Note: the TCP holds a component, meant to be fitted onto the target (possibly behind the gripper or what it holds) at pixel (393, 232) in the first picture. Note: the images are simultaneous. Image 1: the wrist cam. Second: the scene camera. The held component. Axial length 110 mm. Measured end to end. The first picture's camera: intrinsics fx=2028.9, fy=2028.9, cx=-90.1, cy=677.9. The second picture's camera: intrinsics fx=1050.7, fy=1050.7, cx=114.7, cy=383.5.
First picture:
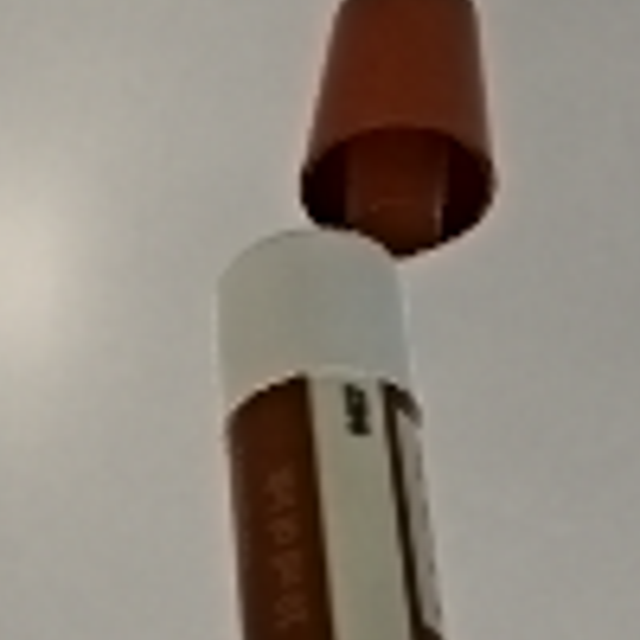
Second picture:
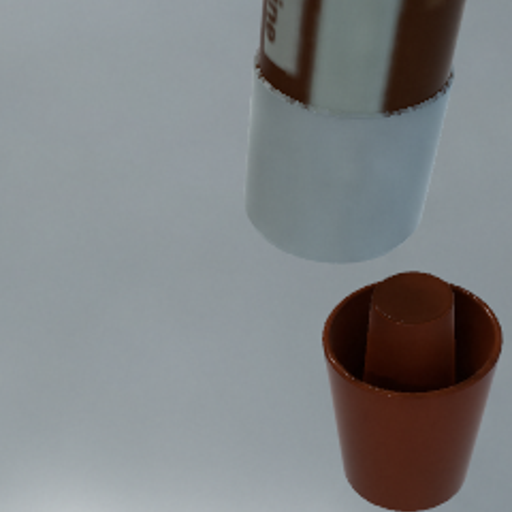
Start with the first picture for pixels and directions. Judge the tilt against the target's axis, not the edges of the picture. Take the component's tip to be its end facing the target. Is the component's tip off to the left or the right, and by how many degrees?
The left, 8°
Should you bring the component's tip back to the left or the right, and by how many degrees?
The right, 8°
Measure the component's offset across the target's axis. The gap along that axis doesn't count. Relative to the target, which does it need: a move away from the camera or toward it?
away
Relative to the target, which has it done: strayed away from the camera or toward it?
toward
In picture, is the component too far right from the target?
No
